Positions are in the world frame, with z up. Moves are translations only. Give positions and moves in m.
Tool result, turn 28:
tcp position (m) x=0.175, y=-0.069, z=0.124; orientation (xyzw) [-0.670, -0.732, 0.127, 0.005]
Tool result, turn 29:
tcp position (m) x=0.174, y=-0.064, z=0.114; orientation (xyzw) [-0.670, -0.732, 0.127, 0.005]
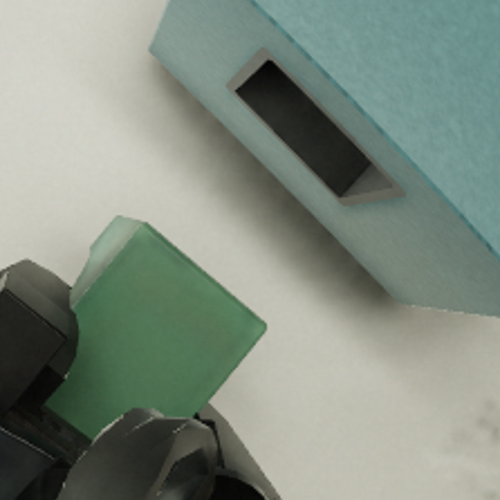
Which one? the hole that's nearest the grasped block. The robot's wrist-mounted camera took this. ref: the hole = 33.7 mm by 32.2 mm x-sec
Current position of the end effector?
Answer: x=0.174, y=-0.064, z=0.114
